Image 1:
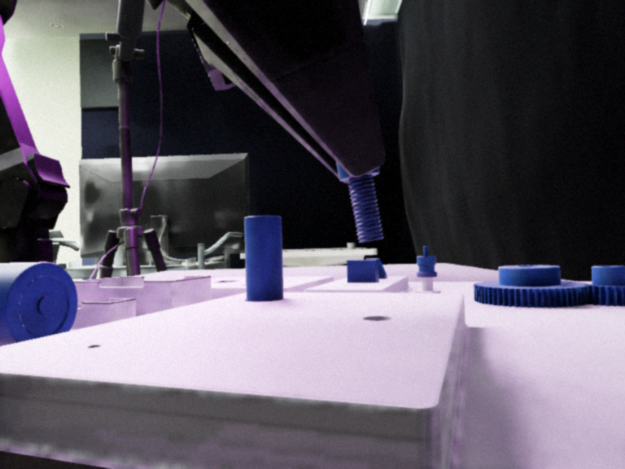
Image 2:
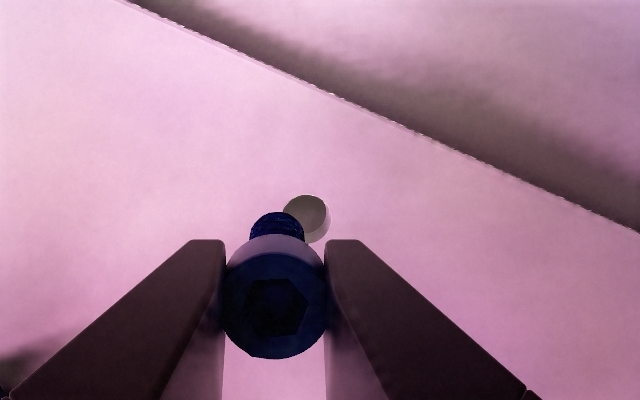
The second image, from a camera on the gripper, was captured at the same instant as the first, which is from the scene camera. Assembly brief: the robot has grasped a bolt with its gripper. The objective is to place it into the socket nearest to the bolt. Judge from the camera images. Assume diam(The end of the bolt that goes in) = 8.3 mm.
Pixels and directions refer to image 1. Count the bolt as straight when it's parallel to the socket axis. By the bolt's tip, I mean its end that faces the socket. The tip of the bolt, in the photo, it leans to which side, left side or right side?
right
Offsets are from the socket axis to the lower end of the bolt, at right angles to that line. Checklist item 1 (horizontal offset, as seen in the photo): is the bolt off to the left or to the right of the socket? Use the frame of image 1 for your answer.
Left
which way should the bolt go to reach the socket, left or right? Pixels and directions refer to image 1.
right
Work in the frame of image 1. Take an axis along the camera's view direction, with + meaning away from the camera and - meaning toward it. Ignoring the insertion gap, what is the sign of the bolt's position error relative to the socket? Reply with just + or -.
+
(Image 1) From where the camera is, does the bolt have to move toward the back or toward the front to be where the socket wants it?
front
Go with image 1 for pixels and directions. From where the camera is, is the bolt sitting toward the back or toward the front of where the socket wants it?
back
